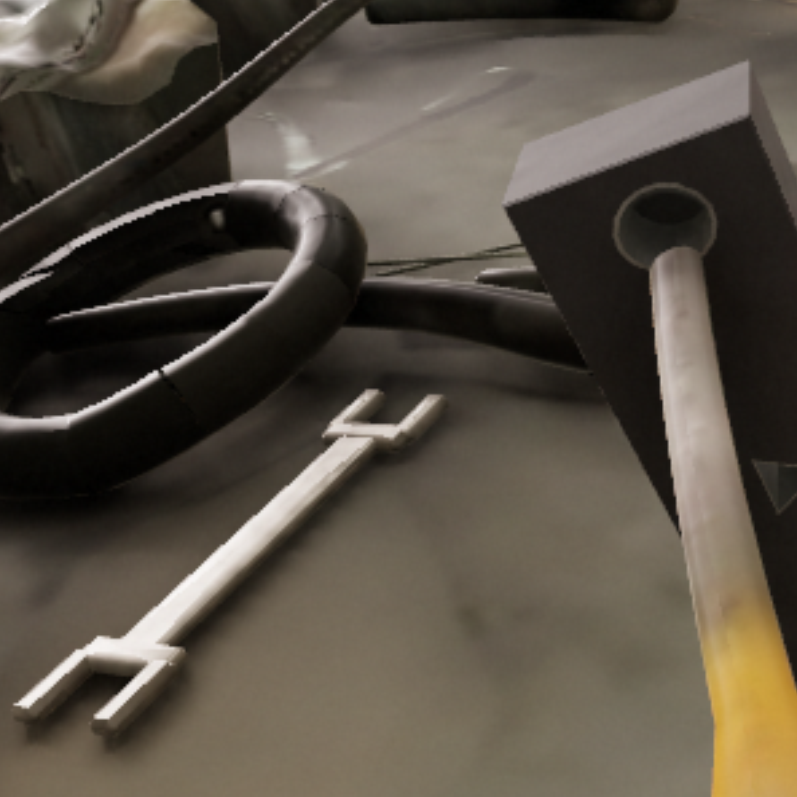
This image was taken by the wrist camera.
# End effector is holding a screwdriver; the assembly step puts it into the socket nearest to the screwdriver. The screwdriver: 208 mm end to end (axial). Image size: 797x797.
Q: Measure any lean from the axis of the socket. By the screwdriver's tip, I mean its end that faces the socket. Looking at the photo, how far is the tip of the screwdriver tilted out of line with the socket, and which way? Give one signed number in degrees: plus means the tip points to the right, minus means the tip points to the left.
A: -8°

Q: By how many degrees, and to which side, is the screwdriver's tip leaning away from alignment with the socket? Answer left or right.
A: 8 degrees, left

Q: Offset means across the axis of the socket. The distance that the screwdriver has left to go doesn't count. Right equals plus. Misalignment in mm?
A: 1.3 mm

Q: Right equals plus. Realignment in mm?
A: -1.3 mm

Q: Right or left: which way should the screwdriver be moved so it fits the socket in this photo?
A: left

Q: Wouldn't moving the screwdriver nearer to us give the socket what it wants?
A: Yes

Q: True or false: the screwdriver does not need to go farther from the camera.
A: True

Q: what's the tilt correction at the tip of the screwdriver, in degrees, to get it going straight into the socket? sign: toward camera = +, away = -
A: -8°

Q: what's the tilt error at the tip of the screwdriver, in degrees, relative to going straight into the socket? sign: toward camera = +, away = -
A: +8°

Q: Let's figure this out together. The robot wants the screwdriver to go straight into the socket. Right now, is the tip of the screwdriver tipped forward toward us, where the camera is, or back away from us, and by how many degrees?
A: Forward toward us, 8 degrees.
